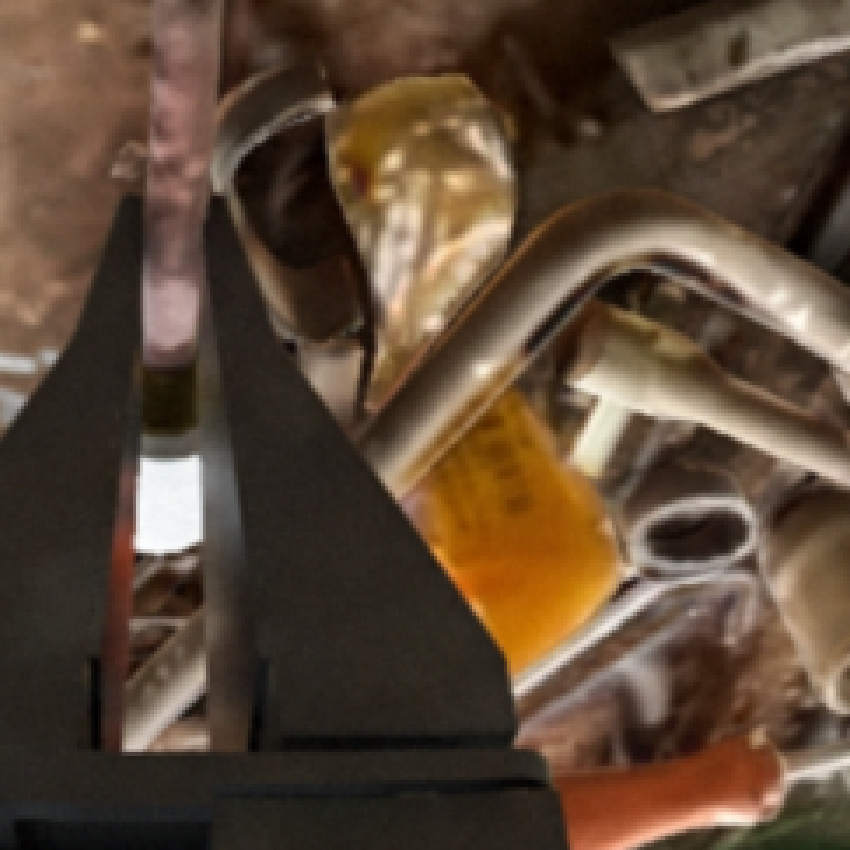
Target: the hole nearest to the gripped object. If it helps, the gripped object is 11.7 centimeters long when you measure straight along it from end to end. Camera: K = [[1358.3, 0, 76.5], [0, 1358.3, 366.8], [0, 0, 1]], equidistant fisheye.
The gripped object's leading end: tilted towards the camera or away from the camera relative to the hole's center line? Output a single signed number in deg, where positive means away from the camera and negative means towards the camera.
-4.5
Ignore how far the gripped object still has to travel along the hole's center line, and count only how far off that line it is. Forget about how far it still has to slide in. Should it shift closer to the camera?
Yes
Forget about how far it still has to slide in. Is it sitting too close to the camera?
No
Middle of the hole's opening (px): (164, 386)
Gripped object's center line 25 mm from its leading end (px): (172, 255)
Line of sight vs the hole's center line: 23.1°
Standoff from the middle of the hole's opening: 1.6 mm
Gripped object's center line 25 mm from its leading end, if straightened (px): (171, 268)
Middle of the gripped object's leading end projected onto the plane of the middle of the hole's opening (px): (166, 356)
